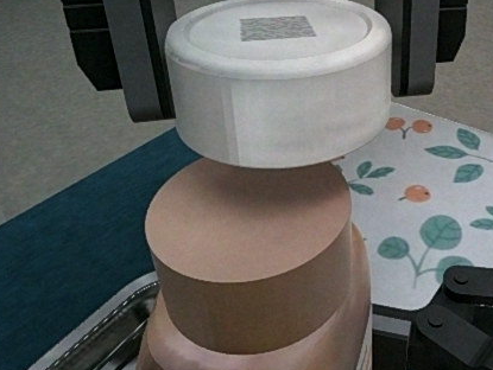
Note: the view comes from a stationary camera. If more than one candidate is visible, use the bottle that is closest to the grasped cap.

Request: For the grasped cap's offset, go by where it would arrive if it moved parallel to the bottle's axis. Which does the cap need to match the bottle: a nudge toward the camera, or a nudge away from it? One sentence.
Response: It needs a nudge toward the camera.

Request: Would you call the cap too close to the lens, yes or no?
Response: No

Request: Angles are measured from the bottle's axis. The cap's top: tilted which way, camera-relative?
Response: Away from the camera.

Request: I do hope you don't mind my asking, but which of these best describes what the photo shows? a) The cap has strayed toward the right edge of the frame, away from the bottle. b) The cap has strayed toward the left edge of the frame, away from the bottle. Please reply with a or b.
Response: a

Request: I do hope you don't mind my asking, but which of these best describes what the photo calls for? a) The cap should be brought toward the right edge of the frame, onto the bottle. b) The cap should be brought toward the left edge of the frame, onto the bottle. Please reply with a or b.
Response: b
